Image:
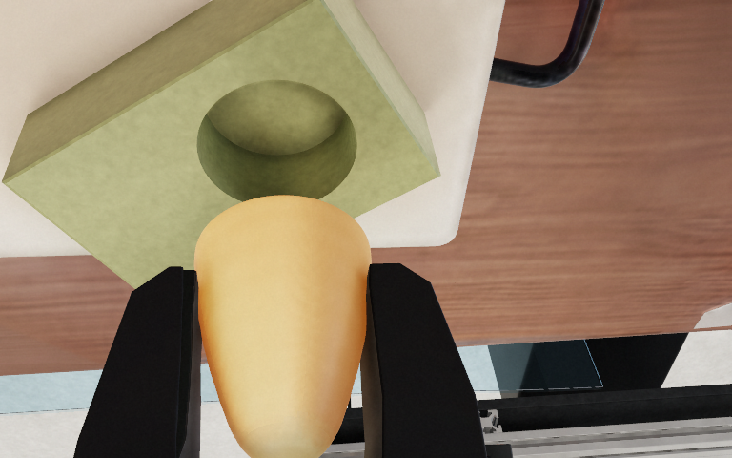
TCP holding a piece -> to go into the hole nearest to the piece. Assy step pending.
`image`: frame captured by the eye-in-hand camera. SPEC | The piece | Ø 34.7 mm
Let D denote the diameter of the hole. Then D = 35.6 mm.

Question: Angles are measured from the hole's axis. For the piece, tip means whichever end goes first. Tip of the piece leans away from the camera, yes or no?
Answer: No

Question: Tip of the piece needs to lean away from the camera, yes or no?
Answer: Yes

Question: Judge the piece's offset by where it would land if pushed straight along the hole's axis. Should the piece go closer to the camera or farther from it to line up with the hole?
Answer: Closer

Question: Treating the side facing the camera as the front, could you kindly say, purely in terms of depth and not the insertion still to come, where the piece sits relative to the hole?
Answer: Behind it

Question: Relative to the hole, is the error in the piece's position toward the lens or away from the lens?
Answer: Away from the lens

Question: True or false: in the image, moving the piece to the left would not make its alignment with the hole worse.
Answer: True
